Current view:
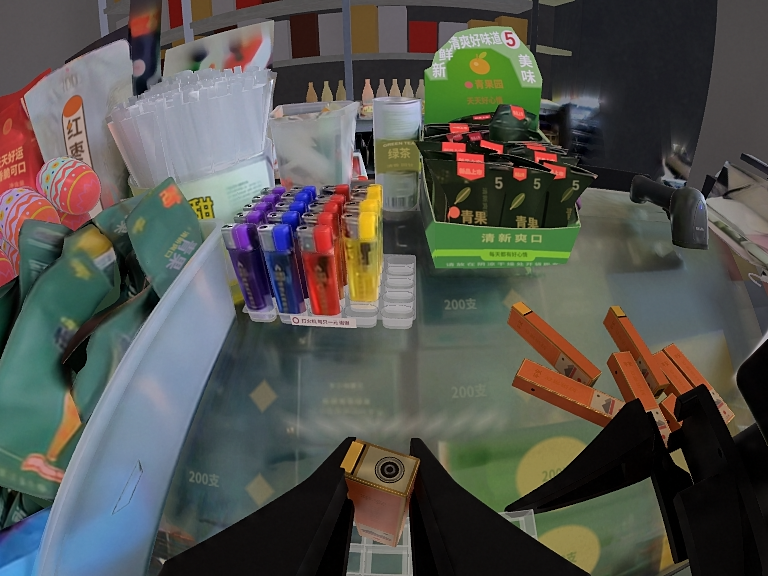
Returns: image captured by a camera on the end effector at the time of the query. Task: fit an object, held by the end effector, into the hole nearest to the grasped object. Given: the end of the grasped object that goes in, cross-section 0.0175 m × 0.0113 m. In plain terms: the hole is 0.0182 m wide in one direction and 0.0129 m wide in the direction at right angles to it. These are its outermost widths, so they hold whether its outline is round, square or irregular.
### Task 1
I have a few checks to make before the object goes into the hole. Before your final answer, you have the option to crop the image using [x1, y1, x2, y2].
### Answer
[340, 476, 440, 576]
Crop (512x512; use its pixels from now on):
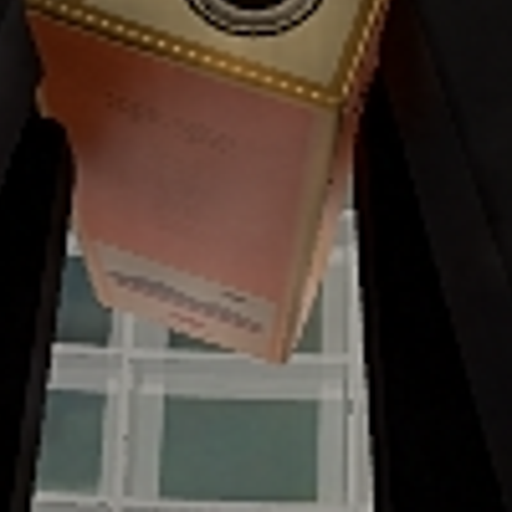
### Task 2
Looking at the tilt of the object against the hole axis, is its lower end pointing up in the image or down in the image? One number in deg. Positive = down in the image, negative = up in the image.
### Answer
-1
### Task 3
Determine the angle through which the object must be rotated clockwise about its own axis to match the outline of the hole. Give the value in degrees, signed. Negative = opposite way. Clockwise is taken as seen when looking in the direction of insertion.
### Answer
-19
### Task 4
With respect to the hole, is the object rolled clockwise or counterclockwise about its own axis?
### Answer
clockwise
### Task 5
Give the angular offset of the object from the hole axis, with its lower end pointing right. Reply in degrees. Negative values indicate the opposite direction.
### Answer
-1
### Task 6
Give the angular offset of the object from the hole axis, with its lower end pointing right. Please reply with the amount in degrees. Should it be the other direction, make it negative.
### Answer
-1
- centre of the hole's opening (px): x=243, y=285
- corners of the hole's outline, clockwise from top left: x=141, y=215, x=348, y=217, x=349, y=353, x=135, y=350
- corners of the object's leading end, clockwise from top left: x=142, y=193, x=330, y=255, x=287, y=368, x=94, y=302
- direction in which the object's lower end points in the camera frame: [0.00, 0.78, 0.63]
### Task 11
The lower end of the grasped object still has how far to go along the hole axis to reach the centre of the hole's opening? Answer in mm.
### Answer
Can't tell exactly when looking along the axis: probably 0 to 10 mm. A look from the side would settle it.
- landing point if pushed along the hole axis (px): x=213, y=282
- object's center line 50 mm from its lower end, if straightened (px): x=195, y=112
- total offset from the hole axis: 3 mm
